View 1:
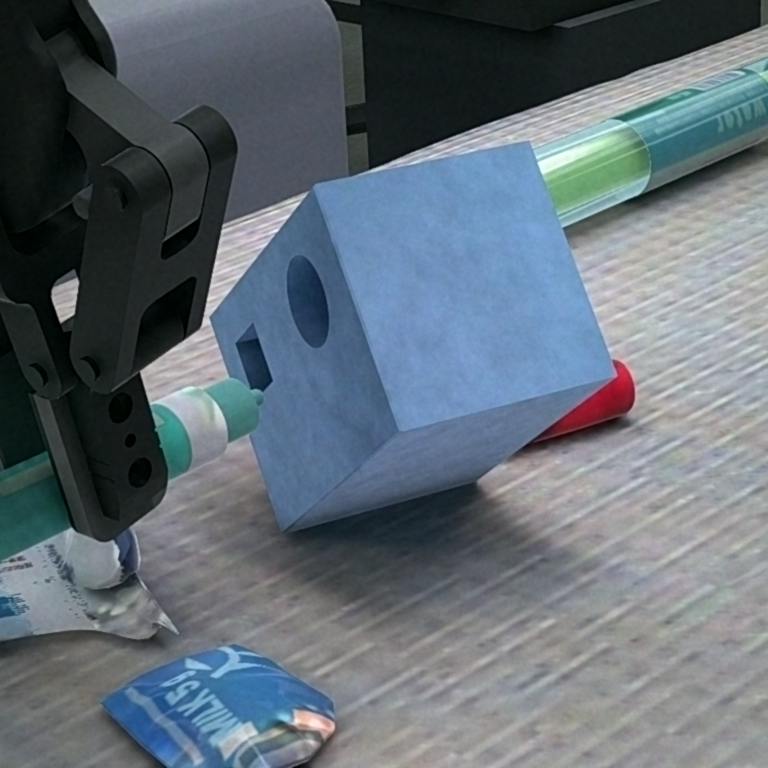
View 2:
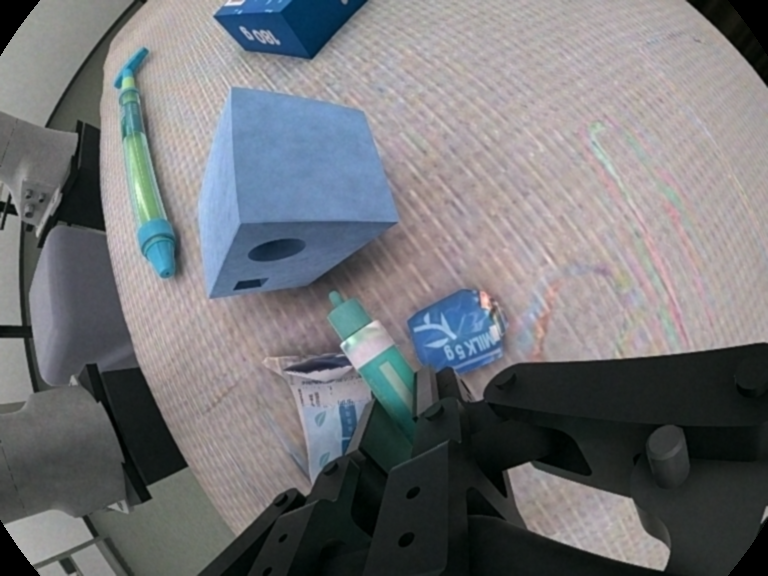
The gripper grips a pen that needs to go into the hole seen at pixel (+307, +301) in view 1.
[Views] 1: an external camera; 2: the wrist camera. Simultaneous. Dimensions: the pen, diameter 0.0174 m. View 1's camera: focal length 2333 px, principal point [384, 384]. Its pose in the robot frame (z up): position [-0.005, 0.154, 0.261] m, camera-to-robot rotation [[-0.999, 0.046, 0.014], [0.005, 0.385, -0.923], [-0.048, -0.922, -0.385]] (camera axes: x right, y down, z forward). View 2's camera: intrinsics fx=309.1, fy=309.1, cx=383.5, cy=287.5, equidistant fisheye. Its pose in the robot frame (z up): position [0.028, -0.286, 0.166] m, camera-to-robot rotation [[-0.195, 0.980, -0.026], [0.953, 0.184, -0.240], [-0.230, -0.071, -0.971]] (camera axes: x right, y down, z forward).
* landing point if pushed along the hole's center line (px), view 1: [332, 377]
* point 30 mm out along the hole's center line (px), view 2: [294, 331]
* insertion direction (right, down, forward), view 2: [-0.27, -0.95, 0.13]
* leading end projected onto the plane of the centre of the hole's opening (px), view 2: [320, 248]
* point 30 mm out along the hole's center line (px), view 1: [188, 328]
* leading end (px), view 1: [261, 395]

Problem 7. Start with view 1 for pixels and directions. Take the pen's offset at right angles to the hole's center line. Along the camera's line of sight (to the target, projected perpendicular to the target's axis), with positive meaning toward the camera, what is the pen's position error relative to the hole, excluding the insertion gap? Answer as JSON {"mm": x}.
{"mm": 4.1}

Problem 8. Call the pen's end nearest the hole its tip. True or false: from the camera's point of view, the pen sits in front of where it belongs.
True
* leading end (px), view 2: [331, 291]
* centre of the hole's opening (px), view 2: [277, 250]

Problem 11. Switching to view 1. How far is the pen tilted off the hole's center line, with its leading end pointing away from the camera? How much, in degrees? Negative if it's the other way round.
18
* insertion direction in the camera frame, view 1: [0.88, -0.22, 0.41]
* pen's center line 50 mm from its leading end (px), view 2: [407, 400]
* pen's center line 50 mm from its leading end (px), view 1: [96, 472]

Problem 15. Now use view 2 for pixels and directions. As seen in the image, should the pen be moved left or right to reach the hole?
Left

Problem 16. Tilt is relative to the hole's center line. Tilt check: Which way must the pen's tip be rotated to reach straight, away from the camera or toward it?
The tip must be rotated 8° toward the camera.

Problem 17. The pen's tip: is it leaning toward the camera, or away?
away
